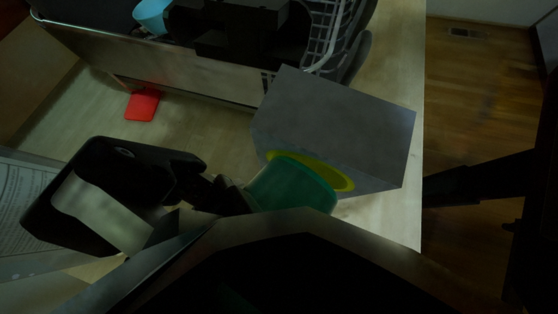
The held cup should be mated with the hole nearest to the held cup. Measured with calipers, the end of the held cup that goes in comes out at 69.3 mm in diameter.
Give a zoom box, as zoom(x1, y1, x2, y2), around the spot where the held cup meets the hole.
zoom(240, 100, 390, 250)
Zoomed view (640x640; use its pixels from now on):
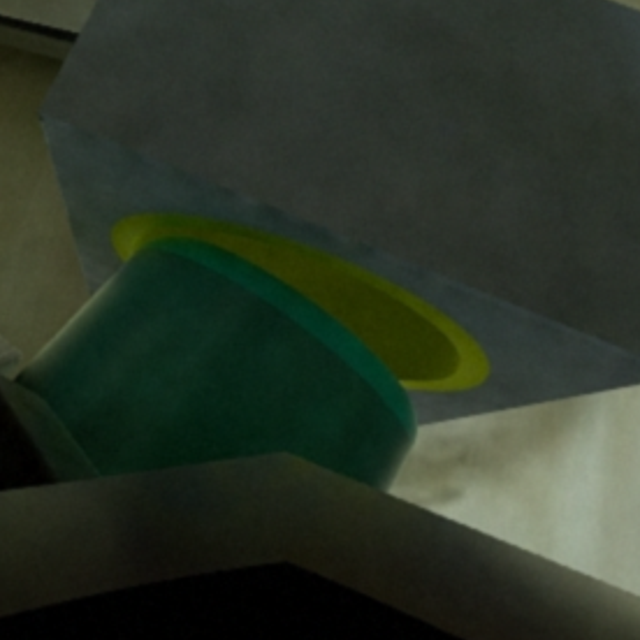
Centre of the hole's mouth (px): [286, 311]
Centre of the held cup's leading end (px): [275, 335]
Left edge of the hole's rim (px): [133, 251]
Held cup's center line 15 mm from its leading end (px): [232, 396]
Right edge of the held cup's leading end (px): [414, 433]
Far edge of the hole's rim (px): [272, 346]
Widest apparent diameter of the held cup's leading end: 327 px
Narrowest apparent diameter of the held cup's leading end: 86 px
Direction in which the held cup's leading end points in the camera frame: [0.60, -0.75, 0.27]
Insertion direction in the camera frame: [0.39, -0.87, 0.29]
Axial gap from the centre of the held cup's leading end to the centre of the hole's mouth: 7.6 mm
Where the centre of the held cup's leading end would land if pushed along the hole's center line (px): [288, 301]
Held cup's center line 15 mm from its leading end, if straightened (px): [248, 406]
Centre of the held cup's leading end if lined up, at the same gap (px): [273, 343]
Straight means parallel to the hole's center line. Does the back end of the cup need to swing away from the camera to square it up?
Yes
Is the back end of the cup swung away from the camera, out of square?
No
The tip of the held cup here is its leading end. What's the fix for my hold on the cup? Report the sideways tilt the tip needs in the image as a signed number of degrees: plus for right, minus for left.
-14°
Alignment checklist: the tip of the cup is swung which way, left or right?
right
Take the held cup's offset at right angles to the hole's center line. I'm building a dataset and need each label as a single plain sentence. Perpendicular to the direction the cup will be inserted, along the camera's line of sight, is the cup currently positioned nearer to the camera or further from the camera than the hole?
It is positioned nearer to the camera.
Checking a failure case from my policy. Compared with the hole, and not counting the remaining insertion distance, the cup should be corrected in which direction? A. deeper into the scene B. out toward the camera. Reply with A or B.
A
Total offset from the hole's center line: 7.1 mm
